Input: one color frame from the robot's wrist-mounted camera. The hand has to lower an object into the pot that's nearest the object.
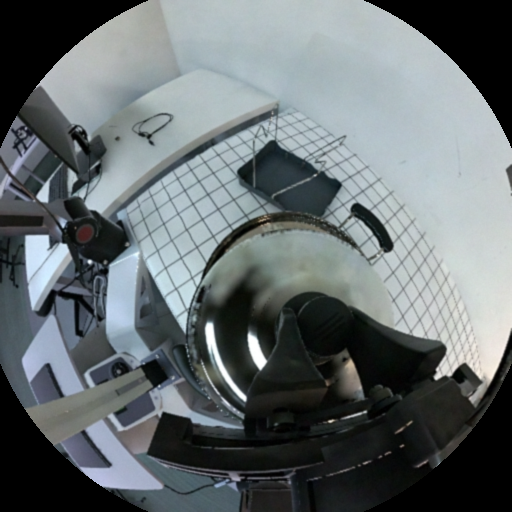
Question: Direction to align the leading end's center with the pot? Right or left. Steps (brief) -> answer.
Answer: Leading end at (298, 330), pot at (293, 299)
Gap along the axis ≈ 39.8 mm
Pushed straight in, it lands at (292, 326)
Its miss has a component of 2.0 px left
Scale that way ≈ 0.85 px/mm
Offset = 2.0 / 0.85 = 2.4 mm
Answer: Right

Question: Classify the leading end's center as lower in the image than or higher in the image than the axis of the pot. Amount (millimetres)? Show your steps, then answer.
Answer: Leading end at (298, 330), pot at (293, 299)
Gap along the axis ≈ 39.8 mm
Pushed straight in, it lands at (292, 326)
Its miss has a component of 26.8 px toward the bottom of the picture
Scale that way ≈ 0.85 px/mm
Offset = 26.8 / 0.85 = 31.5 mm
Answer: 31.5 mm lower

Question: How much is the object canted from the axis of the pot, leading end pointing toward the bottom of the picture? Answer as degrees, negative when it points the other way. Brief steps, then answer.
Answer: Leading end at (298, 330)
50 mm back along its center line: (315, 329)
If it were straight, that would be at (313, 339)
The difference has a component of 10.1 px toward the top of the picture
At about 1.38 px/mm, that's 10.1 / 1.38 = 7.3 mm
Its back end leans asin(7.3 / 50) = 8° that way, so its leading end points toward the bottom of the picture
Answer: 8

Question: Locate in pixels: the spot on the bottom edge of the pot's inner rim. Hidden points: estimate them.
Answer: (292, 388)

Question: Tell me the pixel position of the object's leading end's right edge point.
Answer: (389, 319)

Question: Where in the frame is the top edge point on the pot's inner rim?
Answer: (289, 213)

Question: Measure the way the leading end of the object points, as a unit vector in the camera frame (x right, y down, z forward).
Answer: [-0.01, 0.39, 0.92]
